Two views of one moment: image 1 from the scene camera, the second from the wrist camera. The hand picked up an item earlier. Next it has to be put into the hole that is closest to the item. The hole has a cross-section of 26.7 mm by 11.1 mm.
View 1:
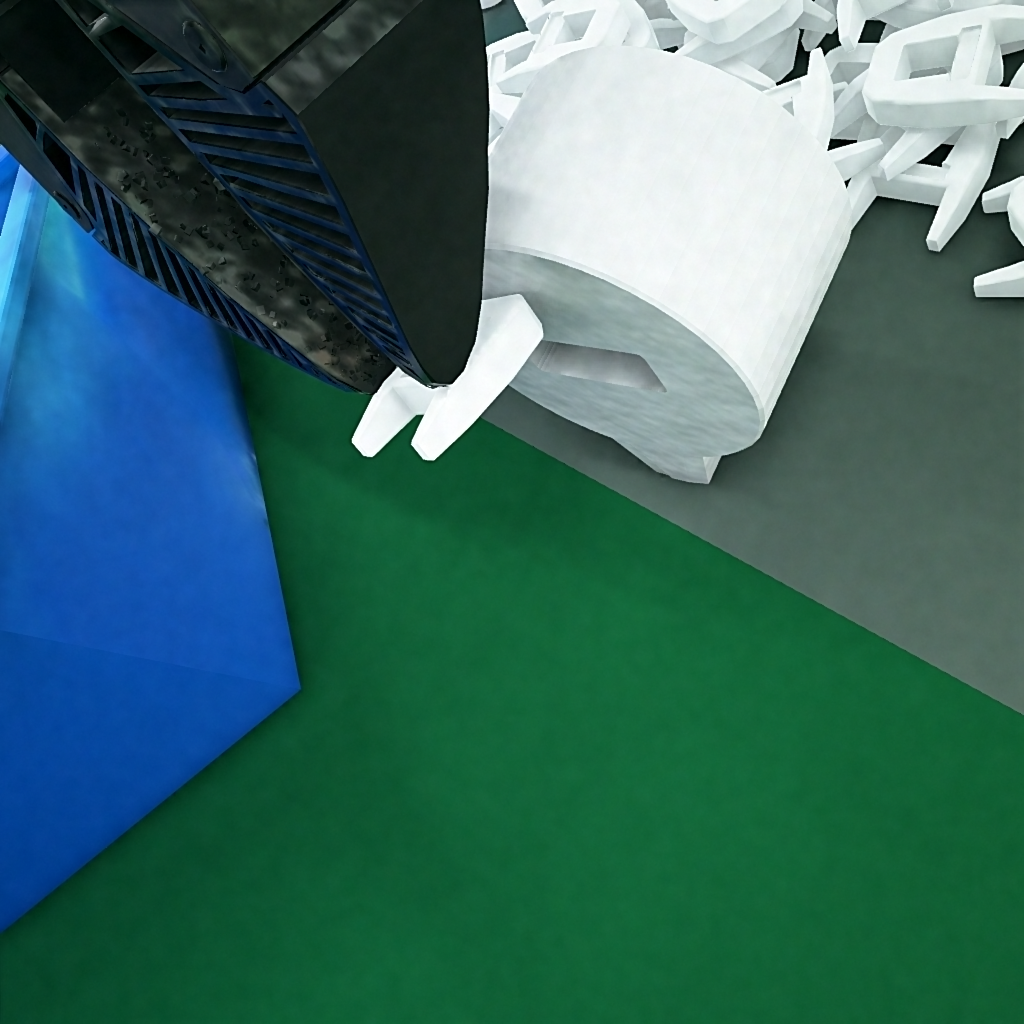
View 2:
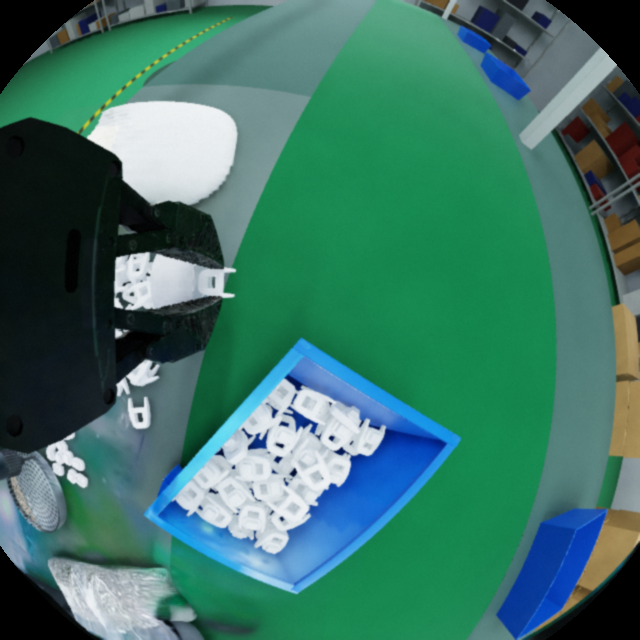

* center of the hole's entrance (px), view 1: (587, 363)
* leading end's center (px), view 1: (511, 312)
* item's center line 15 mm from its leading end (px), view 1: (449, 376)
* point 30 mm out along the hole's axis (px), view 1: (506, 524)
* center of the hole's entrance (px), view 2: (203, 281)
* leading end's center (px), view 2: (200, 282)
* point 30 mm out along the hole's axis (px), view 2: (238, 283)
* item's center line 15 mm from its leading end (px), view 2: (216, 282)
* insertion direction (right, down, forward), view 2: [-0.99, -0.05, -0.16]
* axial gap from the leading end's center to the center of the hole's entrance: 1.3 mm
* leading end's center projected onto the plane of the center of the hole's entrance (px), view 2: (198, 282)
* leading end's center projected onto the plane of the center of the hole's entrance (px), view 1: (515, 306)
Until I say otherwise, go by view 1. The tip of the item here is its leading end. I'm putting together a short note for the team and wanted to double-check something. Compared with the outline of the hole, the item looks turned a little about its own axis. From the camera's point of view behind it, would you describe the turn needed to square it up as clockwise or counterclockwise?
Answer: Clockwise
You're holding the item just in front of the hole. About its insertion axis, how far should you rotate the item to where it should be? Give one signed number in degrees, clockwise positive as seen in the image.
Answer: +18°
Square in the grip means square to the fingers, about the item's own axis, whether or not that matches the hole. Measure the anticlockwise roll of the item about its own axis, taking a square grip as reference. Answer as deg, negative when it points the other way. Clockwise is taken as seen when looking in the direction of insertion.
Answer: -2
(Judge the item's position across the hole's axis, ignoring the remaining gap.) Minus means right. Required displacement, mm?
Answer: -14.4 mm
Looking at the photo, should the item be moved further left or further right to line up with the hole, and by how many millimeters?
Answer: Further right, 14.4 mm
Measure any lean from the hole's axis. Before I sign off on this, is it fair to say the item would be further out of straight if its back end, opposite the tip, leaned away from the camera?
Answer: No
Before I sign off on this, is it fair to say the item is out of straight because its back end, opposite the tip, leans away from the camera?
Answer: No
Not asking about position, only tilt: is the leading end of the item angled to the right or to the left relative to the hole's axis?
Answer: right
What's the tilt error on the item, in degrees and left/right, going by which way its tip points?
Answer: 14° right
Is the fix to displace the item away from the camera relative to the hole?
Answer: Yes
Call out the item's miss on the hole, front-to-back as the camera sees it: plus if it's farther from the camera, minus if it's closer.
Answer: -7.0 mm
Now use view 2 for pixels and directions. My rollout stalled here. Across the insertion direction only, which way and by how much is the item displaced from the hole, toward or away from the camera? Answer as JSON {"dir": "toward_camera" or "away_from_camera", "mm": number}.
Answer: {"dir": "toward_camera", "mm": 16.0}
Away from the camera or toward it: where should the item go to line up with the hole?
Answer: Away from it
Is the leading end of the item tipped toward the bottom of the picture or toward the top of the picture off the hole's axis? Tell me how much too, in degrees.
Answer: down, 1 degree
